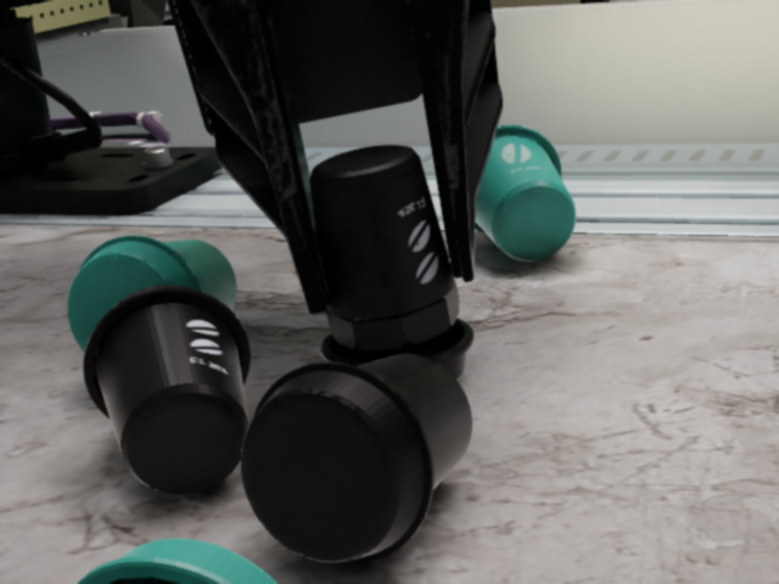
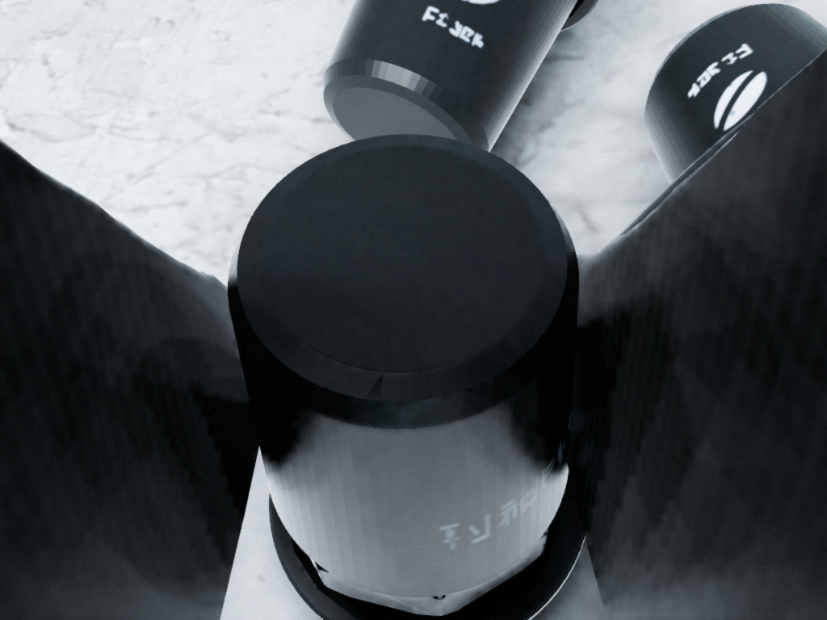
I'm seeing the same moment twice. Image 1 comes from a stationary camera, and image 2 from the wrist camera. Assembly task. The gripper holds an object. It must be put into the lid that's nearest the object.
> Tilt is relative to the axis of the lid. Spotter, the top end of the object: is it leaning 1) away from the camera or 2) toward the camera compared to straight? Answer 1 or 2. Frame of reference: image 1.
2
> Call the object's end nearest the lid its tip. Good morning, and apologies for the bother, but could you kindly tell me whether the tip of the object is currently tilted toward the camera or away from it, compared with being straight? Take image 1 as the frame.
Away
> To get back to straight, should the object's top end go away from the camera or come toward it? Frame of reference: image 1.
Away
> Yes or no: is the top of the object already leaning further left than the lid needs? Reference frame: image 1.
yes
